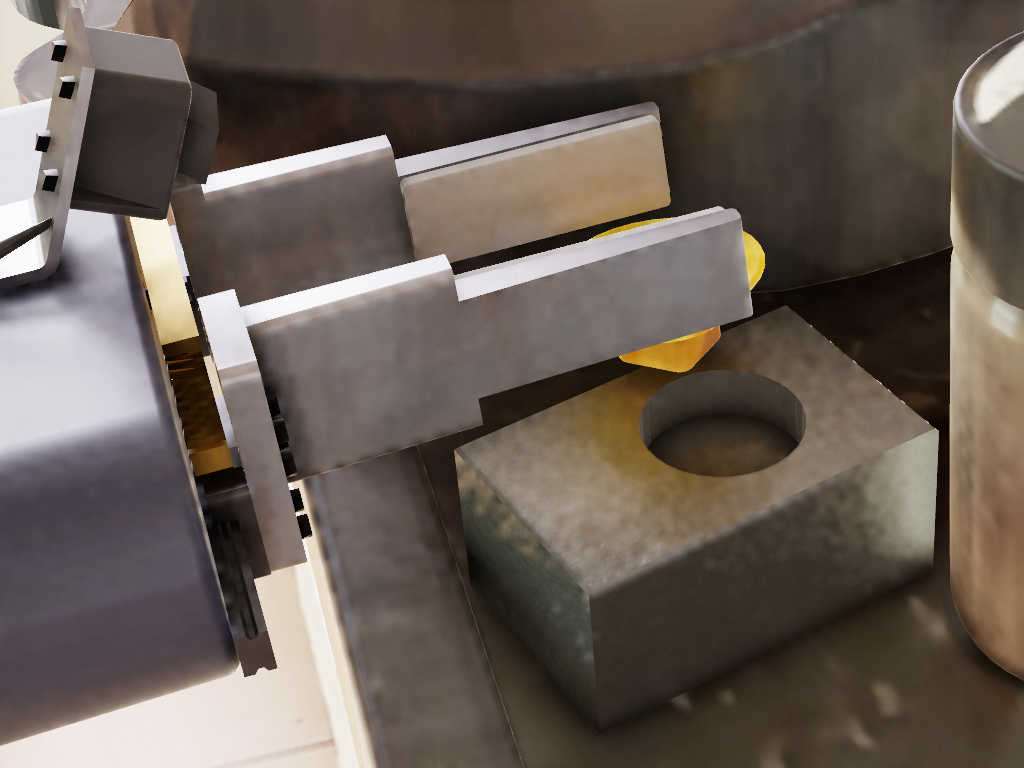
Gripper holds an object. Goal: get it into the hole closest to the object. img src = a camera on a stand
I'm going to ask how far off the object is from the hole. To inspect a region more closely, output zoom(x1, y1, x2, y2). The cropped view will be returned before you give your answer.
zoom(440, 140, 870, 570)
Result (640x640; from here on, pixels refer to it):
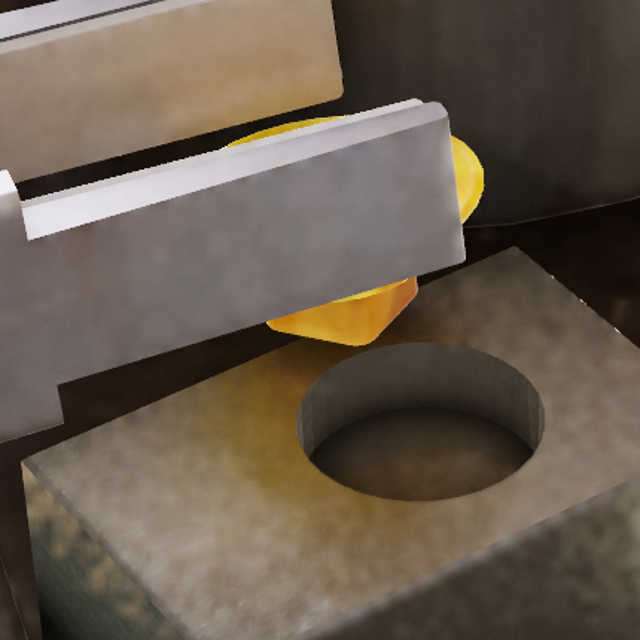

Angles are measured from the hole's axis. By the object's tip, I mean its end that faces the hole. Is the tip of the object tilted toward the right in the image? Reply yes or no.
yes

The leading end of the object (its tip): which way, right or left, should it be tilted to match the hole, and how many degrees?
Left, 4°

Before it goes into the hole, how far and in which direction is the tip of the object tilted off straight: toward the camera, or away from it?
7° toward the camera

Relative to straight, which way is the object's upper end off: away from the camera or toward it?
Its upper end is off away from the camera.

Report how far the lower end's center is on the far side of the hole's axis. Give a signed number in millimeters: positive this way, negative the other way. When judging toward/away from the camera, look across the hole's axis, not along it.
+17.2

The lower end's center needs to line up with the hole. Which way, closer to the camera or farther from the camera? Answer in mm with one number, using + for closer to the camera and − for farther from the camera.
+17.2

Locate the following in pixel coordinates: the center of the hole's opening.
(420,419)

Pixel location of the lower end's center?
(342,309)

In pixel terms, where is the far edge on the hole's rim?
(416,342)

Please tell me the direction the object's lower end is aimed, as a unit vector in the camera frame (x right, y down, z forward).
[0.14, 0.85, 0.51]

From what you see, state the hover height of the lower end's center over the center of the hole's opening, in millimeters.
3.6

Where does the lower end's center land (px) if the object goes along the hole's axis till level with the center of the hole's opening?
(343,332)
